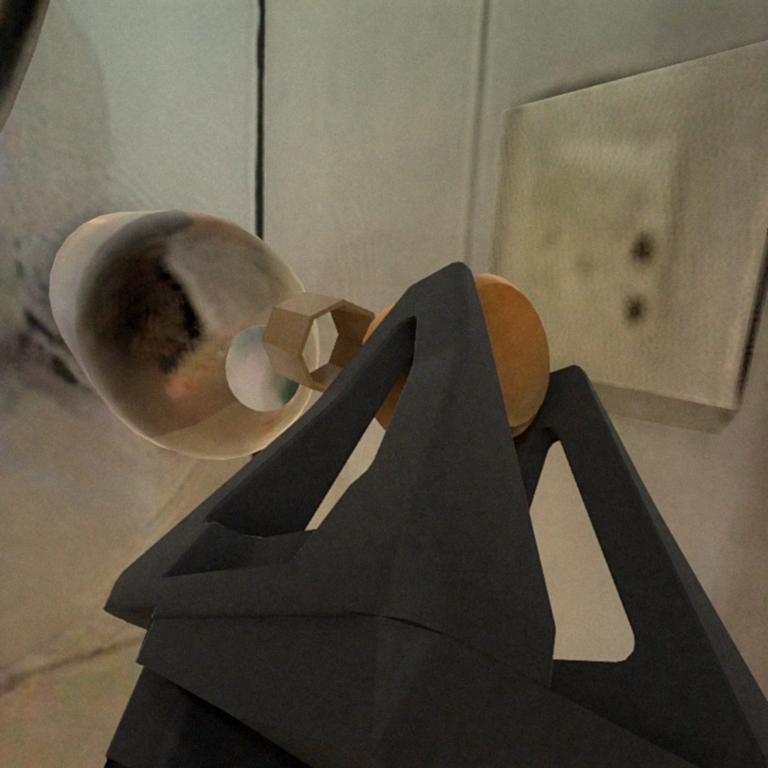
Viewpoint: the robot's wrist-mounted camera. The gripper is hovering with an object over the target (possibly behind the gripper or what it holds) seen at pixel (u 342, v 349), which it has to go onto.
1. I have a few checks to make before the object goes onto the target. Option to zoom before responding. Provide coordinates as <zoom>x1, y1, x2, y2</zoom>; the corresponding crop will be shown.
<zoom>190, 160, 530, 500</zoom>
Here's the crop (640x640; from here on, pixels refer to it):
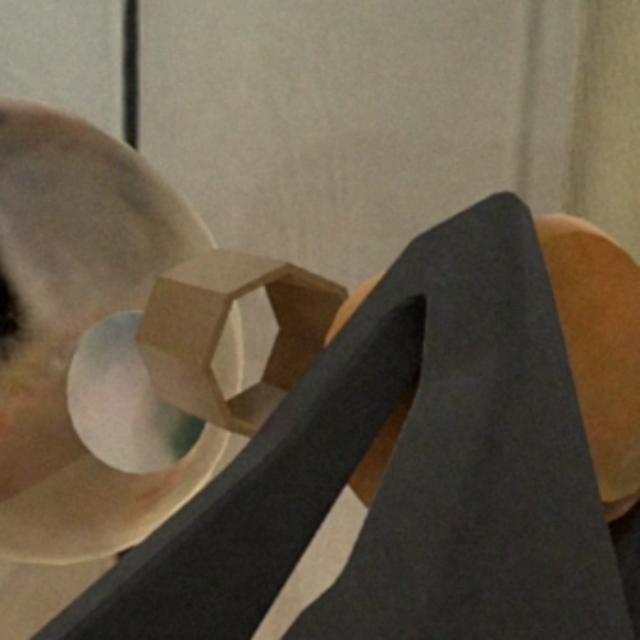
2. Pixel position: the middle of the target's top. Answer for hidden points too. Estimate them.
(287, 357)
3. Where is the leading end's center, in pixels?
(425, 400)
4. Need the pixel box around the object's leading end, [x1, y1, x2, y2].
[318, 266, 517, 534]
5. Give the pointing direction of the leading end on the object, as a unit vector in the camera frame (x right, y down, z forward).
[-0.63, 0.08, 0.78]
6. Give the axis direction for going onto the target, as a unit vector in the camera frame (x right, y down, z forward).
[-0.55, -0.21, 0.81]
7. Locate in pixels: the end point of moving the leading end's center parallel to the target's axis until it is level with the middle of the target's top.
(289, 356)
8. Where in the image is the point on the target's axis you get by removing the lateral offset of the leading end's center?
(423, 401)
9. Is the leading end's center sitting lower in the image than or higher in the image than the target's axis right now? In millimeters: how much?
0.2 mm higher
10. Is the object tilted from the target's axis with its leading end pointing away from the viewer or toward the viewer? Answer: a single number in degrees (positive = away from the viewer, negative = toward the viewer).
-1
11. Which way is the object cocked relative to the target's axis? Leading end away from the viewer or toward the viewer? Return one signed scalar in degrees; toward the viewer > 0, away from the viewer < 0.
1
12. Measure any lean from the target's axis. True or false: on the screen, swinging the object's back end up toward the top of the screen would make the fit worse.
True
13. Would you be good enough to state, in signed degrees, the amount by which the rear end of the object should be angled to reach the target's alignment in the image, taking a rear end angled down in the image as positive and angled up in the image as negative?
+17°
